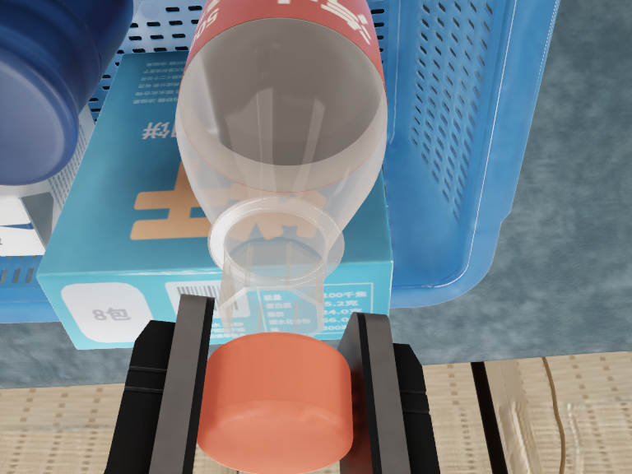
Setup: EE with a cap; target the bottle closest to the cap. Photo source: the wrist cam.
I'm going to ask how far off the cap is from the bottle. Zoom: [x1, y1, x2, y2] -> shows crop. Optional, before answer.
[120, 194, 400, 474]
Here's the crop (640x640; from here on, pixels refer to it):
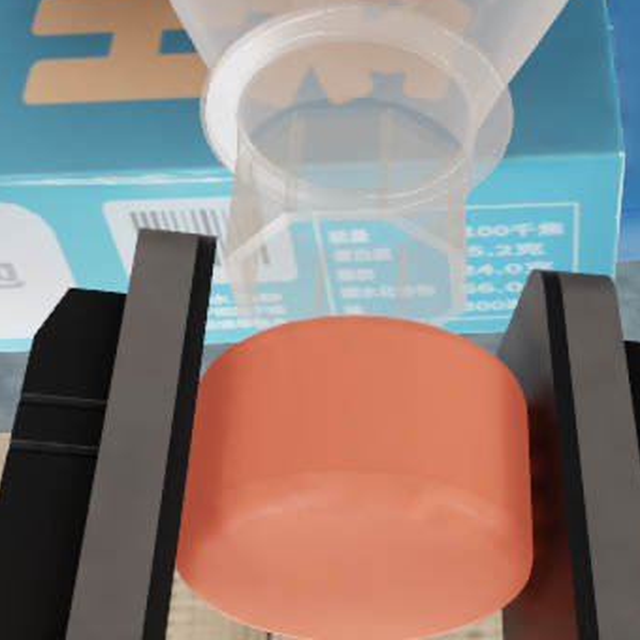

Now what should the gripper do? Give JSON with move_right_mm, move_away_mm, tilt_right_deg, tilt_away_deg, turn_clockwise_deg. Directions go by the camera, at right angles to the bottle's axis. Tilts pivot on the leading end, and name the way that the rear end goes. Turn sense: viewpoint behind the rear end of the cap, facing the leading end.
{"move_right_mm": -1.9, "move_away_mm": 0.1, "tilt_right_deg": 0, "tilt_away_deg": -1, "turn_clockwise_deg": 0}

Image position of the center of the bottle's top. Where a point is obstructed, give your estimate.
[347, 286]

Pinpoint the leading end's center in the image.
[361, 399]

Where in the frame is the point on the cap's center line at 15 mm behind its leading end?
[354, 560]

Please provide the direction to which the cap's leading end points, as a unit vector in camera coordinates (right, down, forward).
[0.00, -0.73, 0.68]

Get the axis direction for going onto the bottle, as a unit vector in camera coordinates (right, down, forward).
[0.00, -0.72, 0.69]

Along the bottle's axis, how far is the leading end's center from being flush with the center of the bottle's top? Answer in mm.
12.4 mm

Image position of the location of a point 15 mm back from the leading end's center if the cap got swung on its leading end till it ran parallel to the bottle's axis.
[354, 559]

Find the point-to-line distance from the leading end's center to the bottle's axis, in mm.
1.9 mm
